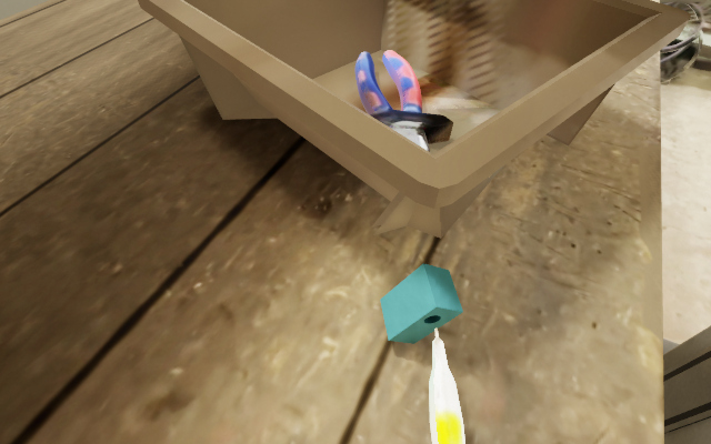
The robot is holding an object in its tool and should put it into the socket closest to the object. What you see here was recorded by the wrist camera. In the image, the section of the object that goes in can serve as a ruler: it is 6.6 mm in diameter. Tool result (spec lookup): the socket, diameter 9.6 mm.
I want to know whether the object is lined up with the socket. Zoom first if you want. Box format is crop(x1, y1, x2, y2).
crop(370, 280, 490, 400)
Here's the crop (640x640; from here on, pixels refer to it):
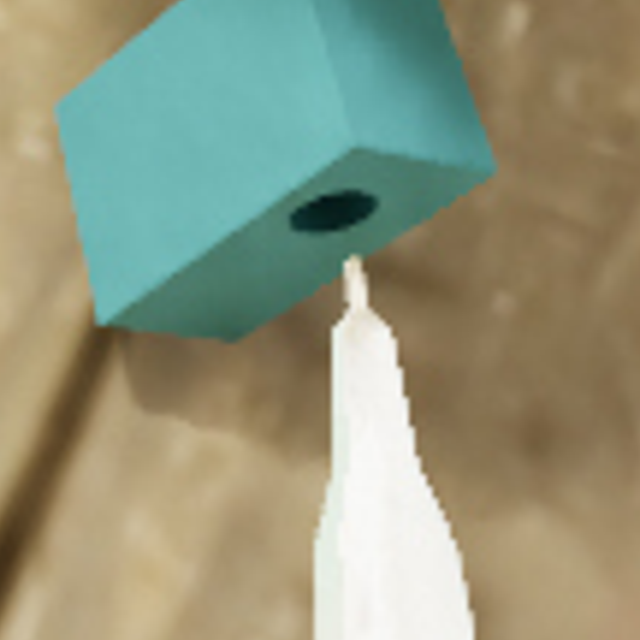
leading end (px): (353, 260)
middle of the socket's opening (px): (333, 213)
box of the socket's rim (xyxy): [288, 191, 378, 233]
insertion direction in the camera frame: [-0.14, -0.76, 0.63]
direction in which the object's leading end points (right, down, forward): [0.02, -0.78, 0.62]
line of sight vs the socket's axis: 67°
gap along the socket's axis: 6 mm
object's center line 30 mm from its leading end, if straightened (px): (439, 559)
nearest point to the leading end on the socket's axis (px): (349, 270)
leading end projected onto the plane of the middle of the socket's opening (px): (336, 203)

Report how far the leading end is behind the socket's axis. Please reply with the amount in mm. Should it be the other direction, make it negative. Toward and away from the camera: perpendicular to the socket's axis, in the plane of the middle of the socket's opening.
-2

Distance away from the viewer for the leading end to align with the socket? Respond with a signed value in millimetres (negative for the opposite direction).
+2

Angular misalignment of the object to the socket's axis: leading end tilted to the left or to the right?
right

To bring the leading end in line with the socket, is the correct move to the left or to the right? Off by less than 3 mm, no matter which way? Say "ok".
ok

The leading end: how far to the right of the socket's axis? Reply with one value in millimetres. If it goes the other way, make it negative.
+1
